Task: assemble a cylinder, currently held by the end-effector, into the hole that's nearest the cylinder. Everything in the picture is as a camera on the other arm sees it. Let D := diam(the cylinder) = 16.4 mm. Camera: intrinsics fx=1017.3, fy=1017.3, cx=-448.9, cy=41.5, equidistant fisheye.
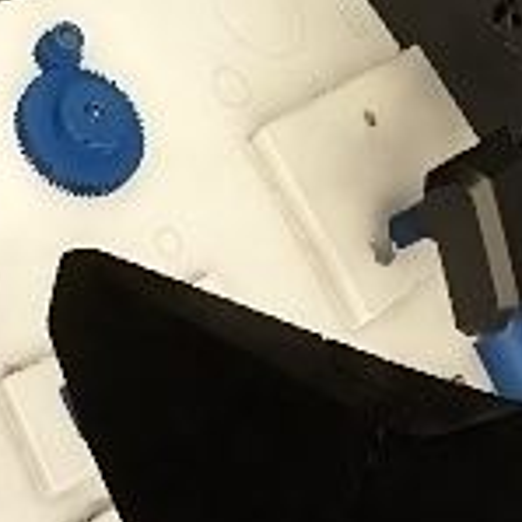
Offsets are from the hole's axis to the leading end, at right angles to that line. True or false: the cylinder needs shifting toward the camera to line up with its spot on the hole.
True
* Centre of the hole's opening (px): (382, 248)
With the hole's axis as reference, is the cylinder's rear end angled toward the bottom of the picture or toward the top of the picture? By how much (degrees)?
Can't tell exactly from this view: probably between 11.0 deg up and 22.0 deg down. I'd look again from closer, or from another side.
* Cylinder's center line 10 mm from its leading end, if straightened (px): (410, 222)
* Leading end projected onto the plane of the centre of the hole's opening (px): (392, 236)
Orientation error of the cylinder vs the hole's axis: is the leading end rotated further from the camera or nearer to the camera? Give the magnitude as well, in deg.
Unclear from this view: somewhere between 28.0 deg nearer and 5.0 deg further. A closer look or another angle would help.
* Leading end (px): (398, 232)
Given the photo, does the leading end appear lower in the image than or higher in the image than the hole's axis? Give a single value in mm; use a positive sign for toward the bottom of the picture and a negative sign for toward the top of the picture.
-2
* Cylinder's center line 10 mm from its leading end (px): (412, 225)
